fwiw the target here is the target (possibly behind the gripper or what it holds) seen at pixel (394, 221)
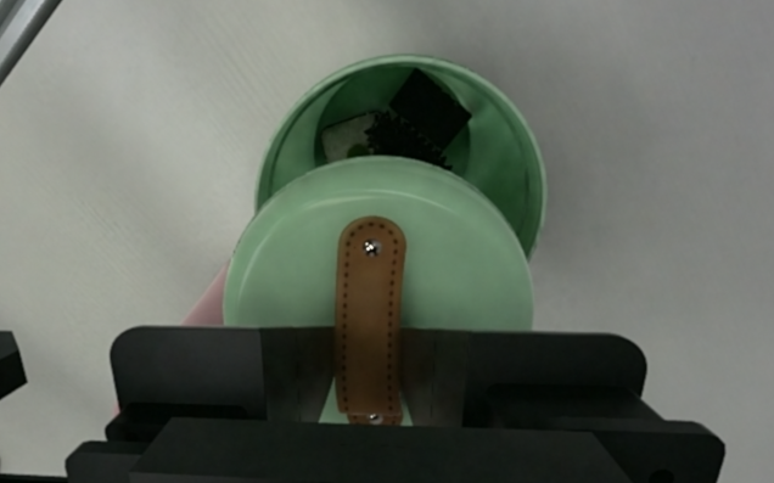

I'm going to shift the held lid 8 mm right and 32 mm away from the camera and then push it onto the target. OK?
No. That move goes the wrong way. Tilt the held lid's tail end 3° away from the camera, pivoting on its leading end. Move the held lid 8 mm right and 32 mm towards the camera. Then slide it straight on.
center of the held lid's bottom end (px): (373, 309)
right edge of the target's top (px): (546, 218)
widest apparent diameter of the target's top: 298 px
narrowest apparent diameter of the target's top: 282 px
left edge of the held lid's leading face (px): (230, 309)
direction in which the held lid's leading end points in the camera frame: [0.09, -0.43, 0.90]
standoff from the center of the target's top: 7 mm
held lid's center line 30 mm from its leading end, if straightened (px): (371, 353)
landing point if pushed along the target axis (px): (373, 300)
